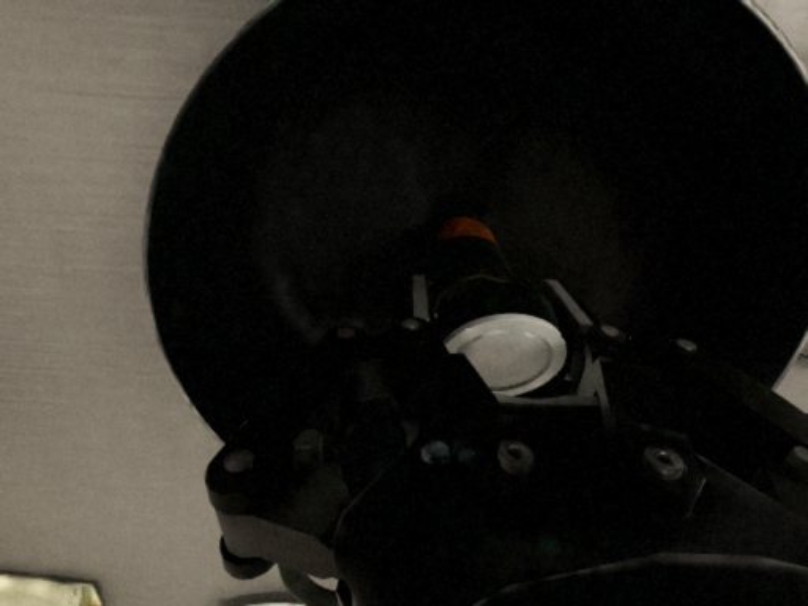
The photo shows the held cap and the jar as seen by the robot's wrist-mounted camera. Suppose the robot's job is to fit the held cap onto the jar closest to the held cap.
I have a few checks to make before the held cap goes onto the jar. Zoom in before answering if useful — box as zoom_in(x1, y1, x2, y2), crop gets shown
zoom_in(390, 180, 630, 420)
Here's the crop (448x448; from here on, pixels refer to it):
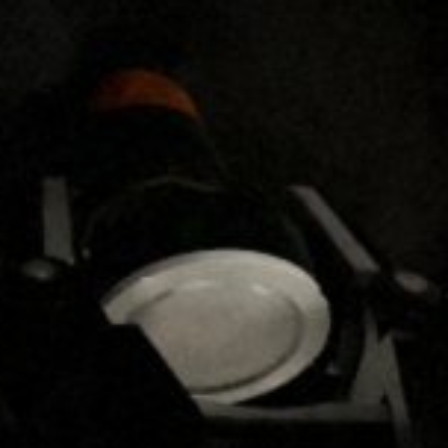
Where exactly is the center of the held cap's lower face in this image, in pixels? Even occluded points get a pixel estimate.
(192,276)
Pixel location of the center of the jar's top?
(162,253)
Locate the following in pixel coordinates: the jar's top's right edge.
(247,229)
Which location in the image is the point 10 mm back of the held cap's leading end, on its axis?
(202,319)
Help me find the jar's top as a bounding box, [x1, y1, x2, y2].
[78, 176, 247, 324]
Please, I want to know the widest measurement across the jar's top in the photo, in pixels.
169
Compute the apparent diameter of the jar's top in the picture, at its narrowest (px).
144
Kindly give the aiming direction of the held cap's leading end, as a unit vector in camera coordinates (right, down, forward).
[-0.01, -0.69, 0.73]
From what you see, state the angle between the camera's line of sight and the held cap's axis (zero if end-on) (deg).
48
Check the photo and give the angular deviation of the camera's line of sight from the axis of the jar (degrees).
31
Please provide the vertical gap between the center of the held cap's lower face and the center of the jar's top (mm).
26
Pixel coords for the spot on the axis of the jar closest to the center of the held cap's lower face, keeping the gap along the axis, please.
(181,323)
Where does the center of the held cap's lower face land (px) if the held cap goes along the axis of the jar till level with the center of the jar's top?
(171,211)
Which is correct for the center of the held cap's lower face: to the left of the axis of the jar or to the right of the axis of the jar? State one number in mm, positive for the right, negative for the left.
4
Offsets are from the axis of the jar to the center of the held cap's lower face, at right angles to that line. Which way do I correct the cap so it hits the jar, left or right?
left
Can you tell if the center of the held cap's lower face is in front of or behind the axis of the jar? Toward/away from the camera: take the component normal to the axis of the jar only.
In front
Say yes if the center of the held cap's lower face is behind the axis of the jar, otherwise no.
No
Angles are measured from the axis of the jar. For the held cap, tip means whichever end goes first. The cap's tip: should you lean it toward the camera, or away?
away
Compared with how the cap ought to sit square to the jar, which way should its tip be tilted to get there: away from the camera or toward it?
Away from the camera
